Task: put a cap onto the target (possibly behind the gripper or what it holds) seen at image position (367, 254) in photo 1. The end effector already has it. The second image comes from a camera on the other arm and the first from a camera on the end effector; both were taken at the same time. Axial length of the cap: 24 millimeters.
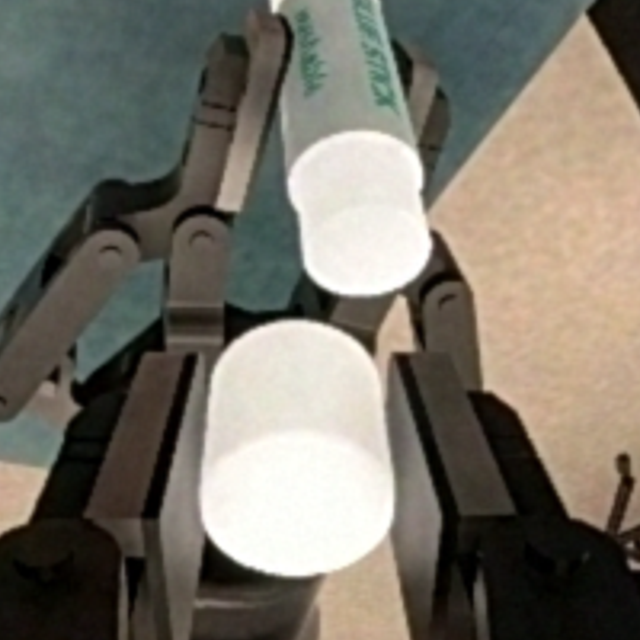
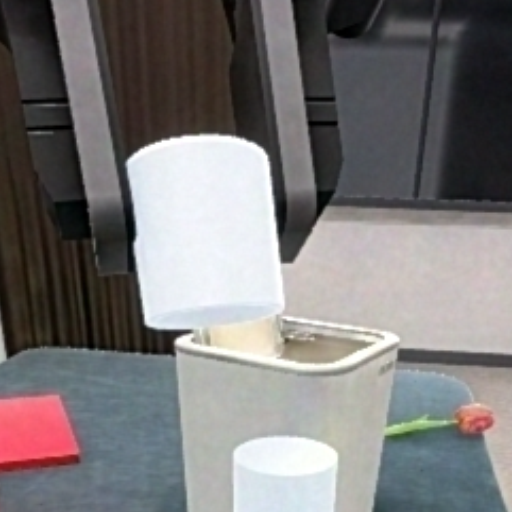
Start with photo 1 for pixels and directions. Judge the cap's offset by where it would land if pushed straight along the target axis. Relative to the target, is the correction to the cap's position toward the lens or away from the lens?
Away from the lens

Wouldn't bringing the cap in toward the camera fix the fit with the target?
No

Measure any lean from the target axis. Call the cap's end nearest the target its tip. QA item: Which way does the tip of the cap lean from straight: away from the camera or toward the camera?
The tip leans 20° away from the camera.

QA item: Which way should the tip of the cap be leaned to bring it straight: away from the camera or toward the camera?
The tip should be leaned 20° toward the camera.

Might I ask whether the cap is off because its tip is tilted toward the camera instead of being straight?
No

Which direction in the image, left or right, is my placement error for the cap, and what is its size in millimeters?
Left, 13.1 mm
